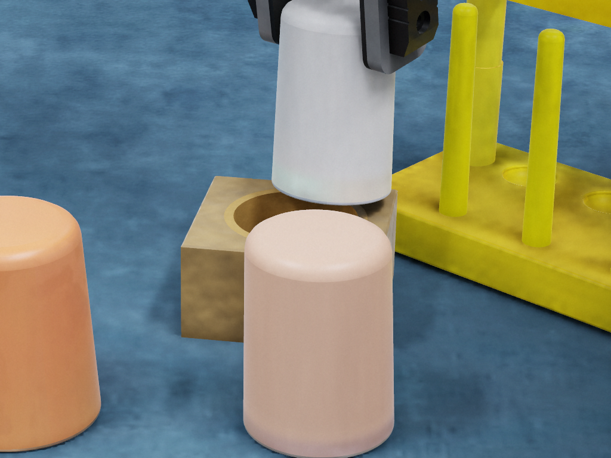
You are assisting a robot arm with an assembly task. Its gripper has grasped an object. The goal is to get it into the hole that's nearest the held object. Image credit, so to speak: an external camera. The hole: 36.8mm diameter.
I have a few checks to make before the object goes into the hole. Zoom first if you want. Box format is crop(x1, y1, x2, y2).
crop(170, 0, 510, 340)
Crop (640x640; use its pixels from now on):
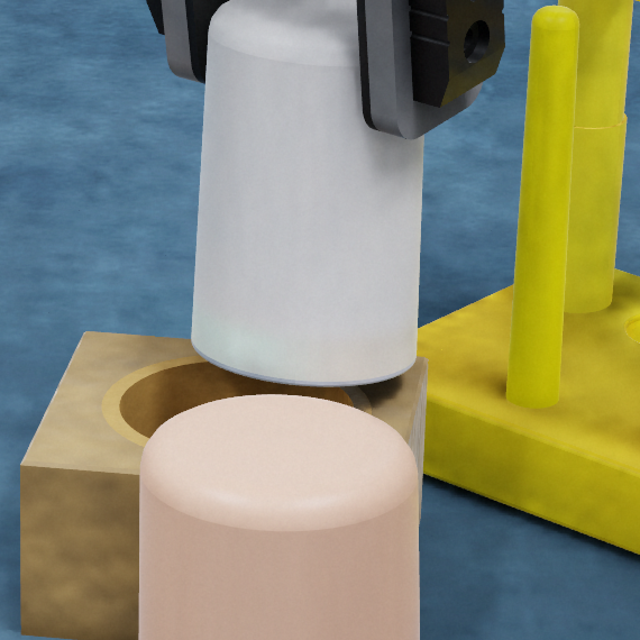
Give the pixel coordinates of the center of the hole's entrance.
[236, 406]
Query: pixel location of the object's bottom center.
[303, 349]
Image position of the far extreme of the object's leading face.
[303, 314]
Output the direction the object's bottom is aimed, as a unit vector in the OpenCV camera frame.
[-0.07, 0.94, 0.34]
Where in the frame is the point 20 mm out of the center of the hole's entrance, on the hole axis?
[239, 288]
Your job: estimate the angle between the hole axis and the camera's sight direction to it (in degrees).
66.0 deg
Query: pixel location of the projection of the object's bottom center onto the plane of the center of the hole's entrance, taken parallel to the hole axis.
[302, 380]
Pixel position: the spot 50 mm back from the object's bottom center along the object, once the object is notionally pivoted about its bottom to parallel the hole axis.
[313, 49]
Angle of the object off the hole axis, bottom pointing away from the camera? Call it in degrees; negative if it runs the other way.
-4.2
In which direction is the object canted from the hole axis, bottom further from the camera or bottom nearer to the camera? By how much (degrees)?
Nearer, 4.2 deg
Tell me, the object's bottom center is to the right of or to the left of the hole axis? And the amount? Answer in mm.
Right, 10.3 mm
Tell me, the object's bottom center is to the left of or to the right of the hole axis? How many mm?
Right, 10.3 mm
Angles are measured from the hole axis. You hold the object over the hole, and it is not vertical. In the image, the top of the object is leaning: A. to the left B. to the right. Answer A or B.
B
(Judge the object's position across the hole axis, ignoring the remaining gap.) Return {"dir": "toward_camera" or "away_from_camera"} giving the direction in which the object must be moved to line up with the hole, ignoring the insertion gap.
{"dir": "toward_camera"}
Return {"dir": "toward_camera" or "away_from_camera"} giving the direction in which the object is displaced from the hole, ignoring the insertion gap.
{"dir": "away_from_camera"}
